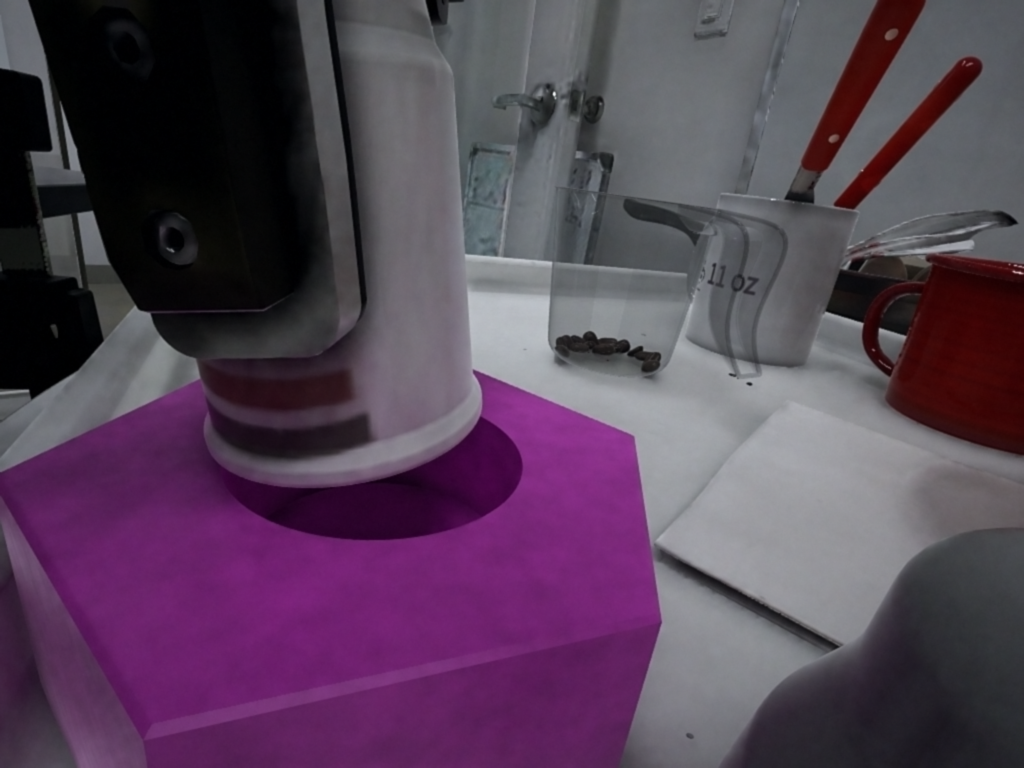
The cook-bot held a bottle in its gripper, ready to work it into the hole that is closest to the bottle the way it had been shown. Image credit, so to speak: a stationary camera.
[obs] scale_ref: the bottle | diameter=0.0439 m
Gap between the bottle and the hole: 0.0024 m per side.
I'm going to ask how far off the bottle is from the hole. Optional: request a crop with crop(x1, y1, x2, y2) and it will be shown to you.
crop(0, 178, 590, 768)
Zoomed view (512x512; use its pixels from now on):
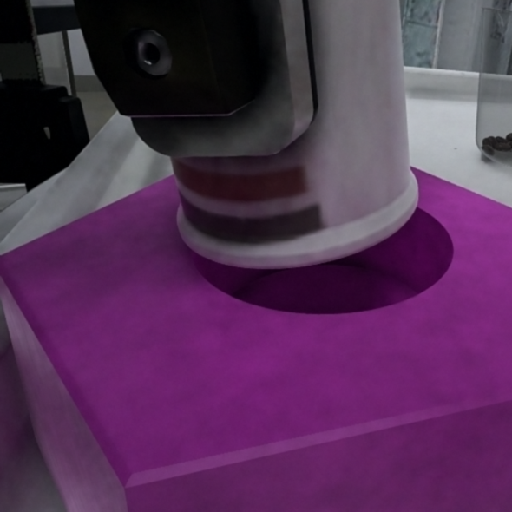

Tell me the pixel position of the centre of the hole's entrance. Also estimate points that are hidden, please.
(331, 235)

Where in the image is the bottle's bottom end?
(306, 204)

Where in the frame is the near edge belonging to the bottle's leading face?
(301, 270)

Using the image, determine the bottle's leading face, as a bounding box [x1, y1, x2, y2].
[180, 161, 418, 272]

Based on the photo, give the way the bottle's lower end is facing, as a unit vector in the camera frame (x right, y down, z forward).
[0.01, 0.91, 0.42]

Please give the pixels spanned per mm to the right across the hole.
5.2

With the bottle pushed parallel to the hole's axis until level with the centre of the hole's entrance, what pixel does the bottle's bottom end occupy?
(305, 228)

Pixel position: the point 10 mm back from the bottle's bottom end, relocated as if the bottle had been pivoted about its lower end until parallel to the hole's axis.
(307, 156)

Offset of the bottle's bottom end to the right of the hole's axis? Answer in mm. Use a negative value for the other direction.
-5.0

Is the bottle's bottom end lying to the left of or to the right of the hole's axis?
Left

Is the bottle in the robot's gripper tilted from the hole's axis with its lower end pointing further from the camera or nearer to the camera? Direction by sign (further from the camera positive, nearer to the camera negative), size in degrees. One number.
2.3

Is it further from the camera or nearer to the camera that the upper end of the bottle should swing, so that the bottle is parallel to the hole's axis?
Further

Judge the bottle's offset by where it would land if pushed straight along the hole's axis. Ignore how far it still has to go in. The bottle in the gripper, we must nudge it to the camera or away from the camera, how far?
To the camera, 2.8 mm.
